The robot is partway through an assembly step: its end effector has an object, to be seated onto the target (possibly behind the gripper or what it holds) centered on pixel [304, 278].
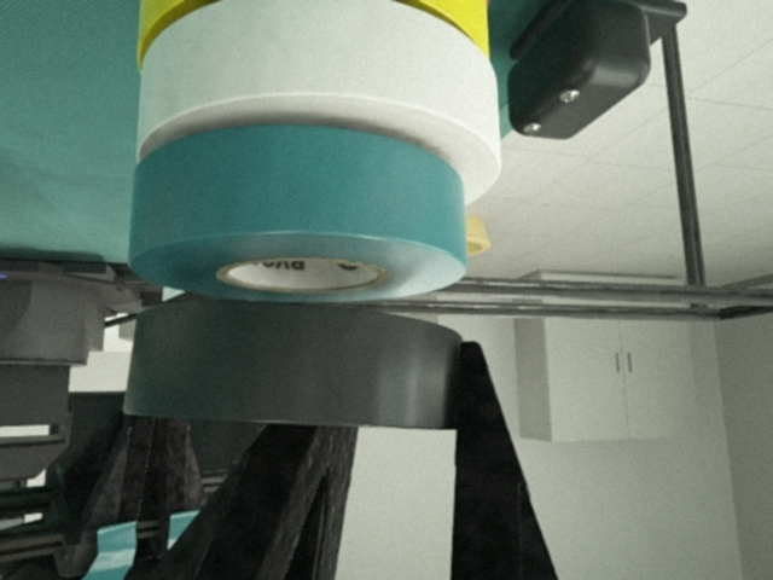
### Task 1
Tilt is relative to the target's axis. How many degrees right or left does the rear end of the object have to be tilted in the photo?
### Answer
4° right.
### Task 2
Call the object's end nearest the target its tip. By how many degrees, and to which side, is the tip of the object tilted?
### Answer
4° to the right
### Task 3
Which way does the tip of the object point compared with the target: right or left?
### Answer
Right
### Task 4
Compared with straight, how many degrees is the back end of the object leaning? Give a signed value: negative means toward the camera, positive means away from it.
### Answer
-2°
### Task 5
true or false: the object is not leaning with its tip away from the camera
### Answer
false
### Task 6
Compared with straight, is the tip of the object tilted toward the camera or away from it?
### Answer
The tip is tilted 2° away from the camera.
